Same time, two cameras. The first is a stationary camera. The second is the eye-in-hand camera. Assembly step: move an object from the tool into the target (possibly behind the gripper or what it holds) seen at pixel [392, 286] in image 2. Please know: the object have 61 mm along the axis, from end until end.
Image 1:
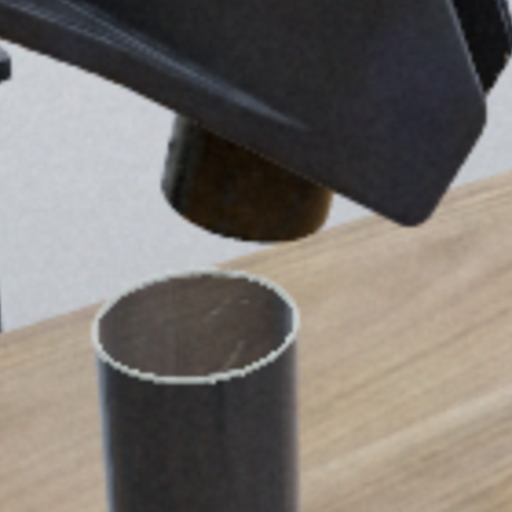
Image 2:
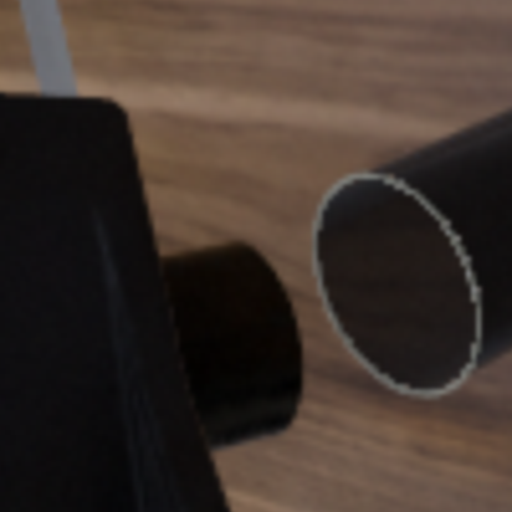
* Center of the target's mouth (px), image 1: (196, 320)
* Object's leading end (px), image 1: (244, 201)
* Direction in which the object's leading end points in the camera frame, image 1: [-0.22, 0.93, 0.29]
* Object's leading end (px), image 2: (256, 337)
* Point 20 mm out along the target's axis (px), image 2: (200, 381)
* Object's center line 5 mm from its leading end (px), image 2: (200, 350)
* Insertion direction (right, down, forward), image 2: [0.83, -0.33, 0.45]
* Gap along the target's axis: 9.5 mm
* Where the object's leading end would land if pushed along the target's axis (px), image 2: (342, 295)
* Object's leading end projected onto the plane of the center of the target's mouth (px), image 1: (247, 292)
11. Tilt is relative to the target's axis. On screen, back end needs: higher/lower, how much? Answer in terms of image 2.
Lower, 11°
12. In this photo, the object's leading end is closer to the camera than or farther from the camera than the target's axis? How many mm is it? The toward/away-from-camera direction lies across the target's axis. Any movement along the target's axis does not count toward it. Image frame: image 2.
6.5 mm farther
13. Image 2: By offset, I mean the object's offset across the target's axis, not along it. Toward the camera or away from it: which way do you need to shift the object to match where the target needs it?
Toward
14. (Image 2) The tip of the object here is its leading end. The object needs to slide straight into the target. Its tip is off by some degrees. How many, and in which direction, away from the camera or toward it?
7 degrees, toward the camera.
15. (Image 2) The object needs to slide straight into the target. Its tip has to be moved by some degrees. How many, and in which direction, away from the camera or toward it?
7 degrees, away from the camera.
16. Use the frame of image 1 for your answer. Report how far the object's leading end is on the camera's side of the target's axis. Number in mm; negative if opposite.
-4.4
